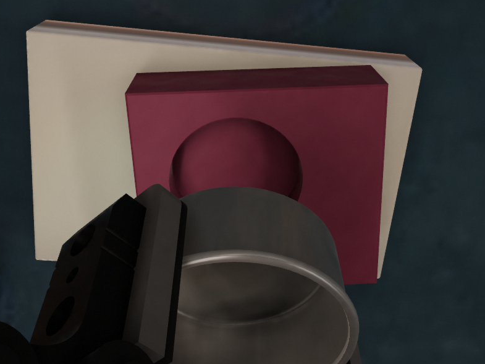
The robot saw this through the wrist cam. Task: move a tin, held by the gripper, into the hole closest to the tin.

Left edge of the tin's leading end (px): [134, 261]

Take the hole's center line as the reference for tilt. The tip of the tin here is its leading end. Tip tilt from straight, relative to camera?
15° toward the camera.

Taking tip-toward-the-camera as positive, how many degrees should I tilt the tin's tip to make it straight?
-15 degrees
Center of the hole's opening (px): [236, 180]

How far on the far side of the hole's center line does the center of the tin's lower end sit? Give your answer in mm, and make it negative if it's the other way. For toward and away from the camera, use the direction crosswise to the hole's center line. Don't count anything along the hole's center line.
-17

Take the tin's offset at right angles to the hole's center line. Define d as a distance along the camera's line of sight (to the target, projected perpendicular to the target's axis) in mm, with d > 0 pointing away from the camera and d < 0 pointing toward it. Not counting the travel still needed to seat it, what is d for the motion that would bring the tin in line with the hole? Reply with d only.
17
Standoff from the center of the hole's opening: 78 mm
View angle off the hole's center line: 25 deg
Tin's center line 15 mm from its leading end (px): [235, 314]
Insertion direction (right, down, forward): [-0.06, -0.36, 0.93]
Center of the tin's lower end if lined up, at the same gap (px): [240, 319]
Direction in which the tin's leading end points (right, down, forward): [-0.03, -0.58, 0.81]
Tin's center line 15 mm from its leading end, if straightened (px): [236, 300]
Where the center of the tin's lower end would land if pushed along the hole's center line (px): [233, 138]
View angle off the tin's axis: 48 deg
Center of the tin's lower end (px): [236, 260]
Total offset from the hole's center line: 17 mm
